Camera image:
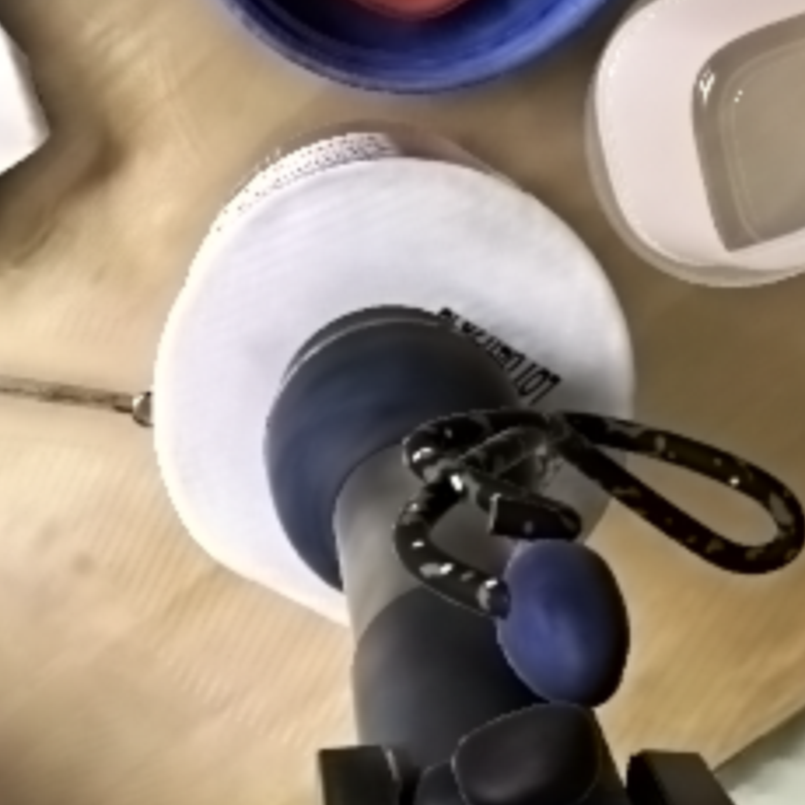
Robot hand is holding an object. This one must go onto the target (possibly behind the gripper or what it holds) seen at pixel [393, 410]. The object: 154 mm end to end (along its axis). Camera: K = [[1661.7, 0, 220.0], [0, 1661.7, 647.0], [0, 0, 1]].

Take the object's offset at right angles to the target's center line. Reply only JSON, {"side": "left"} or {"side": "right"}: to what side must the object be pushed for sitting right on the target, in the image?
{"side": "right"}
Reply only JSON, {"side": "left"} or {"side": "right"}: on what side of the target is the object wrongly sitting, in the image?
{"side": "left"}
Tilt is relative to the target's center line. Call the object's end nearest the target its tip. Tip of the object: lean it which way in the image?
Right
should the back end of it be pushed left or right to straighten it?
left
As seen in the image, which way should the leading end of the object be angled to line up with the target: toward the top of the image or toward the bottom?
bottom
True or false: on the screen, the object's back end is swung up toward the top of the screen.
False
